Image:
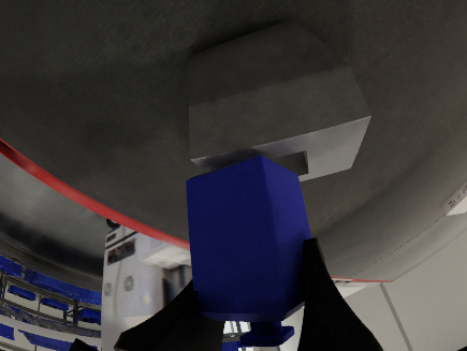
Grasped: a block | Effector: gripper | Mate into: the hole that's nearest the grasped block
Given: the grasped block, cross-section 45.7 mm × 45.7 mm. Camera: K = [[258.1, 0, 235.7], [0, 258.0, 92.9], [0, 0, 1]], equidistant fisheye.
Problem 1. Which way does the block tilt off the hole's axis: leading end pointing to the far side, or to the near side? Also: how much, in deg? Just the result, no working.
1 deg to the far side

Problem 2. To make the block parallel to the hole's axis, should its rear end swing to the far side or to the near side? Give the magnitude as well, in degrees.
1 deg to the far side
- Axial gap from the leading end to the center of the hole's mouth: 5.4 mm
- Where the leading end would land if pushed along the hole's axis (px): [243, 166]

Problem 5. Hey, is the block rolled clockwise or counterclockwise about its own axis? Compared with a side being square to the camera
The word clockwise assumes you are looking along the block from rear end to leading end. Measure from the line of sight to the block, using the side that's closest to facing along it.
Counterclockwise

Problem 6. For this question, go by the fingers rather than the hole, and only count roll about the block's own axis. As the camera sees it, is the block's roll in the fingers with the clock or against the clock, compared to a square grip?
against the clock

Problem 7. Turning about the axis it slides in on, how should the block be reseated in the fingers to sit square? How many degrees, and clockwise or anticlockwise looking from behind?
9 degrees clockwise
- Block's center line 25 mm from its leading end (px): [250, 220]
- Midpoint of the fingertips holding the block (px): [265, 257]
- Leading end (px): [244, 176]
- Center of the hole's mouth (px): [270, 172]
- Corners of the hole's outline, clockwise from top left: [221, 168], [306, 150], [308, 173], [243, 187]

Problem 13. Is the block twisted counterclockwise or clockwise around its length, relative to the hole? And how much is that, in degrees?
18 deg counterclockwise

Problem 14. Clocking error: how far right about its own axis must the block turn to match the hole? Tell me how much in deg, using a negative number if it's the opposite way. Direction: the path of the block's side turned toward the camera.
18

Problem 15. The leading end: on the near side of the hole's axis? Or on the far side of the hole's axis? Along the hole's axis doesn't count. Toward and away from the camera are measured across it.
Near side
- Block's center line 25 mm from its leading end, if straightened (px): [250, 220]
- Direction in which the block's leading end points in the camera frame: [-0.12, -0.79, 0.60]
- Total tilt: 1 deg
